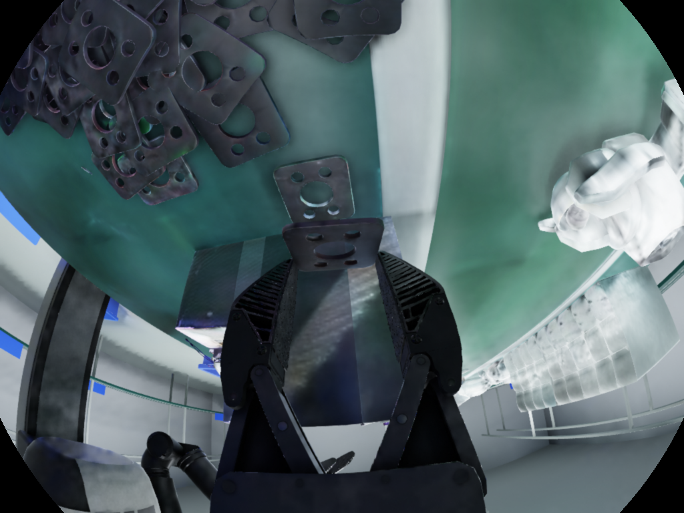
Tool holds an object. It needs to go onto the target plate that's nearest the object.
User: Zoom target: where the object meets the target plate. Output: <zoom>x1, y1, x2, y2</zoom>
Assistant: <zoom>220, 100, 430, 310</zoom>
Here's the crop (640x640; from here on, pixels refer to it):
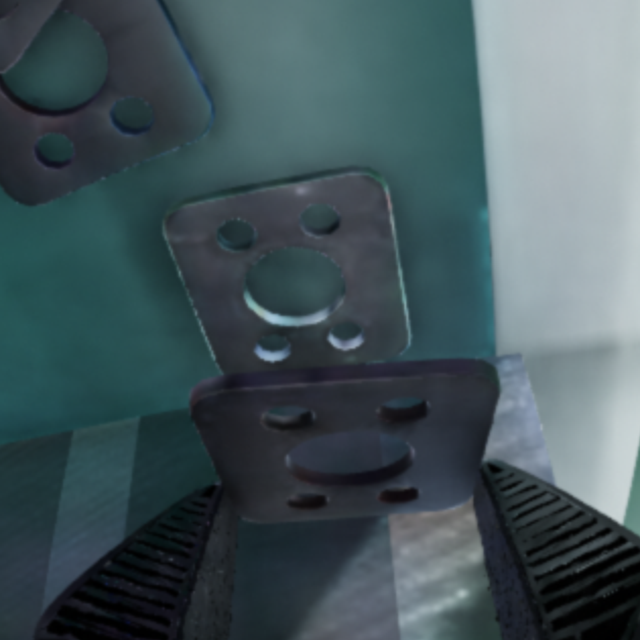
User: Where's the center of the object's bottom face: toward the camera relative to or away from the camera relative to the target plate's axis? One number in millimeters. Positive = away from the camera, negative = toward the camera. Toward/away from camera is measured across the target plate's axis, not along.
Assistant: -5.7
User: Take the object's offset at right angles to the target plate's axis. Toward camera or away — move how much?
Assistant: 5.7 mm away from the camera.
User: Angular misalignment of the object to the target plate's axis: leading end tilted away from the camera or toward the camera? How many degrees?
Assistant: Toward, 12.6°
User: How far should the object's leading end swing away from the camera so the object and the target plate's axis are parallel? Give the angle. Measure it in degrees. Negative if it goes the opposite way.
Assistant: +12.6
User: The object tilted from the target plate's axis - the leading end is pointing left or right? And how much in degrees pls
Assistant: Left, 0.3°
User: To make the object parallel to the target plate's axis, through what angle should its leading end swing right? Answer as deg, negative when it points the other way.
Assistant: +0.3
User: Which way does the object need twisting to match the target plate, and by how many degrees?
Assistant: Counterclockwise, 6.5°
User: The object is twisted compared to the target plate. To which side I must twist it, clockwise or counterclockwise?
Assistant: Counterclockwise
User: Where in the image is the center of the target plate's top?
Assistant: (294, 288)
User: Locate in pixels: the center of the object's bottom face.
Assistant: (349, 447)
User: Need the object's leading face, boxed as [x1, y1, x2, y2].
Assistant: [180, 355, 504, 513]
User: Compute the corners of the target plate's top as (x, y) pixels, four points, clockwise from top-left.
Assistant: (152, 211), (386, 166), (415, 357), (224, 387)
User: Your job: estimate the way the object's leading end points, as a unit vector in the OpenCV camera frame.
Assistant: [-0.07, -0.91, 0.40]
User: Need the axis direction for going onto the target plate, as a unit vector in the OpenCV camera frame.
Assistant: [-0.07, -0.80, 0.59]
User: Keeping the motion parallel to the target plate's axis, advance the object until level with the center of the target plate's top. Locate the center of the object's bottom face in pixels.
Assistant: (336, 268)
